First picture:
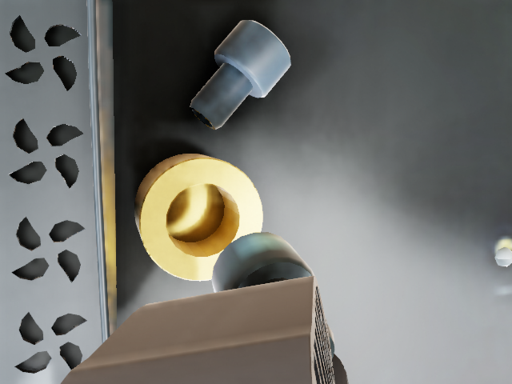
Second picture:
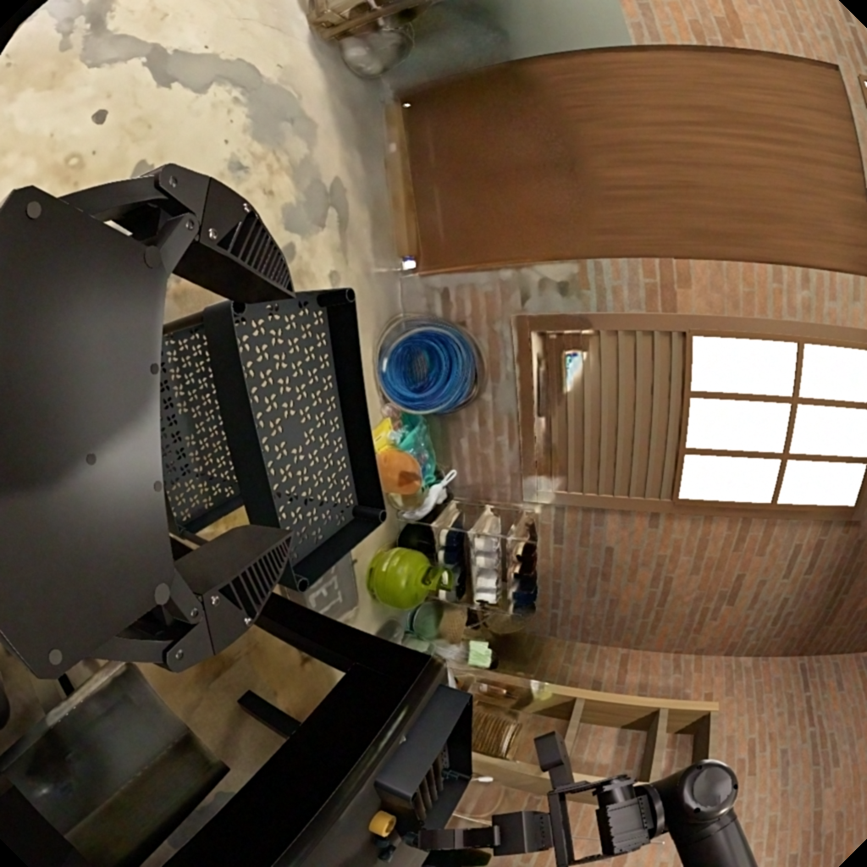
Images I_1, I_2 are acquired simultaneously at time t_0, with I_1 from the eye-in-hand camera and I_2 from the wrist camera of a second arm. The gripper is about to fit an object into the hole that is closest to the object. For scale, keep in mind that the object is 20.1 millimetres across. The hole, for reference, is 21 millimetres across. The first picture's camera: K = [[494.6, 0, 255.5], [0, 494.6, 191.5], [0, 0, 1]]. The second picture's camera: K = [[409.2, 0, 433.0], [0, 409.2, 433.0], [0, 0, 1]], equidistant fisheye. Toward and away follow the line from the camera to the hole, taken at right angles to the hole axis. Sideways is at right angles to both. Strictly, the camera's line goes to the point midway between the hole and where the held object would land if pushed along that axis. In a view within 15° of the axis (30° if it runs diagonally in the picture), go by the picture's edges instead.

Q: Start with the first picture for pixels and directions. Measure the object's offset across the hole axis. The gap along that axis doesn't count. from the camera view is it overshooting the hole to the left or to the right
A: to the right
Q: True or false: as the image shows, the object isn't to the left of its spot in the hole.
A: True
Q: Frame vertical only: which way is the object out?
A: Toward the bottom
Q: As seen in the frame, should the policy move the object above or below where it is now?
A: Above
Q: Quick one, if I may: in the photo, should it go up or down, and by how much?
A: Up, 6.4 mm
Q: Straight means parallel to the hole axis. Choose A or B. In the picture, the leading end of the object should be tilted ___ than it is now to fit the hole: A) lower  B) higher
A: A
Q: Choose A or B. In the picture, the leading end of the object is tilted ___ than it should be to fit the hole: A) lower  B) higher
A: B
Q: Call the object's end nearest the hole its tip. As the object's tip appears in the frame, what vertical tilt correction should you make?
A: Tip tilted down
